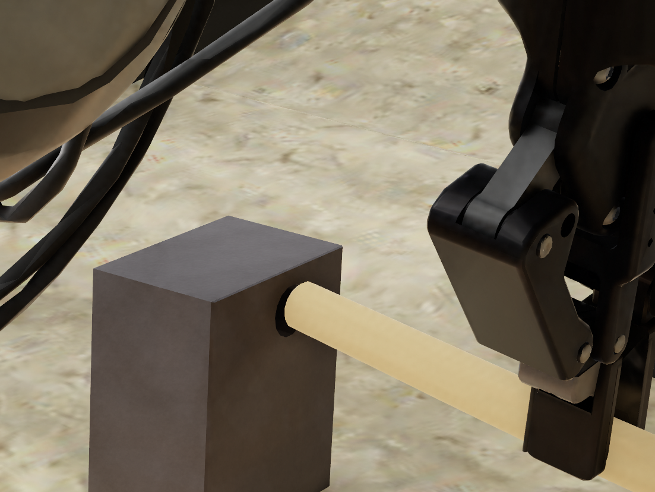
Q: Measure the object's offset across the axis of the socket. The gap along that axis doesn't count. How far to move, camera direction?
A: 3 mm away from the camera.
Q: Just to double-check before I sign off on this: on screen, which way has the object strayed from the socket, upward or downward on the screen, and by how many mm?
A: Upward, 2 mm
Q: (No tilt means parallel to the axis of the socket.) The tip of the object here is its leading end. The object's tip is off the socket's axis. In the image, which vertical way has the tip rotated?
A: Up
